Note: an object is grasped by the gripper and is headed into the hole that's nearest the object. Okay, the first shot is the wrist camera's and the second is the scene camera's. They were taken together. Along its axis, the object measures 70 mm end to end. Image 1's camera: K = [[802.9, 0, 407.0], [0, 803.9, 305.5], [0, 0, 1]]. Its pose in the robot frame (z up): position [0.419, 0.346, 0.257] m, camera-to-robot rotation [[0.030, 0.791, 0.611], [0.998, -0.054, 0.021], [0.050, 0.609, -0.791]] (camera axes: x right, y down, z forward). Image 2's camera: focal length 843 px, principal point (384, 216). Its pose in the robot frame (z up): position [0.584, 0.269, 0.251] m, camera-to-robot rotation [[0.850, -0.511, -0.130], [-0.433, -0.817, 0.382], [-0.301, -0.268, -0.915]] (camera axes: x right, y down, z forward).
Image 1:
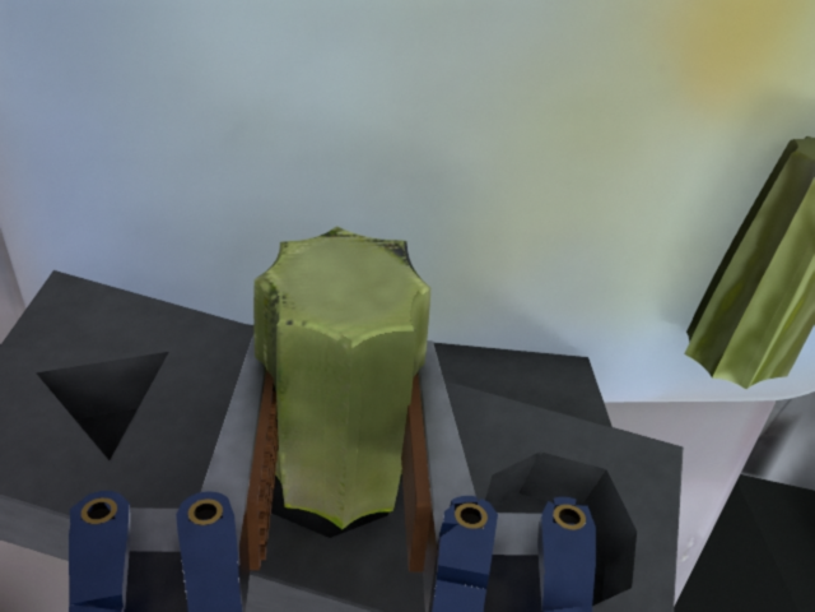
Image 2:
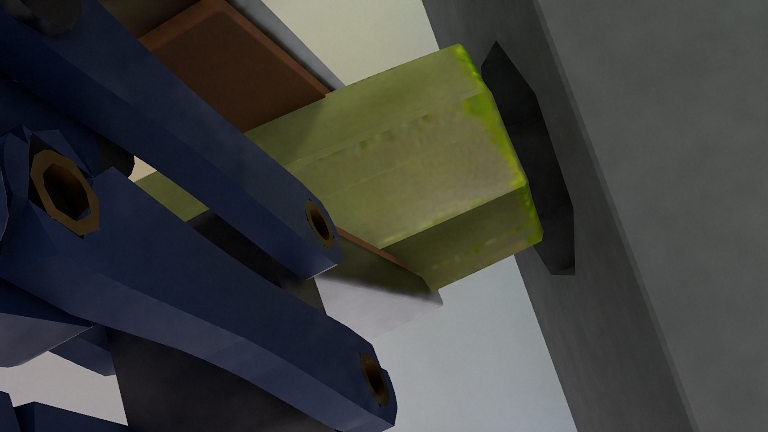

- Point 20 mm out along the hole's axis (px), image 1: (330, 424)
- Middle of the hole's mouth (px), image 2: (523, 162)
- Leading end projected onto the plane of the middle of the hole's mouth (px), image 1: (339, 472)
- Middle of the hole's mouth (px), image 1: (328, 458)
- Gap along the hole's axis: 3.3 mm
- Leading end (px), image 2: (501, 142)
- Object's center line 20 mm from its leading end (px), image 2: (400, 185)
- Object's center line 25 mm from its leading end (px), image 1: (342, 410)
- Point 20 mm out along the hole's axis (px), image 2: (421, 196)
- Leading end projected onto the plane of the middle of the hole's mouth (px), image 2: (518, 136)

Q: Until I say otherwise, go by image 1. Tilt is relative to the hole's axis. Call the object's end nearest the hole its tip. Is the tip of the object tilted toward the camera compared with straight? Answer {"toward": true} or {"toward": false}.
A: {"toward": true}

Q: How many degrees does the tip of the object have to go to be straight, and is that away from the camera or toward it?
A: 9°, away from the camera

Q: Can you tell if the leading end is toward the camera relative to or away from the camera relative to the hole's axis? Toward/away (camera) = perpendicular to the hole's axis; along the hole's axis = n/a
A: Toward

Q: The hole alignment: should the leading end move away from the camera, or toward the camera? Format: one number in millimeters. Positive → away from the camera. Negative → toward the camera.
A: 4.3
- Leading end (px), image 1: (340, 467)

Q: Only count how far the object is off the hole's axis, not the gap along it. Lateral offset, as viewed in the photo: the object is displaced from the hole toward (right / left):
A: Right

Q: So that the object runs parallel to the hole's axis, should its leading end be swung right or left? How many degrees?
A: 1° left

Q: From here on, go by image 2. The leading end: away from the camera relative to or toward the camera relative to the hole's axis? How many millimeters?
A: 2.7 mm toward

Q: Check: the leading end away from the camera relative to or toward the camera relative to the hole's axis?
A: Toward

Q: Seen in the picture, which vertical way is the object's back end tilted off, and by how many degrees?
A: Down, 4°

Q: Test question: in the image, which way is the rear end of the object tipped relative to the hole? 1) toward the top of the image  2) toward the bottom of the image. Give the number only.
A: 2
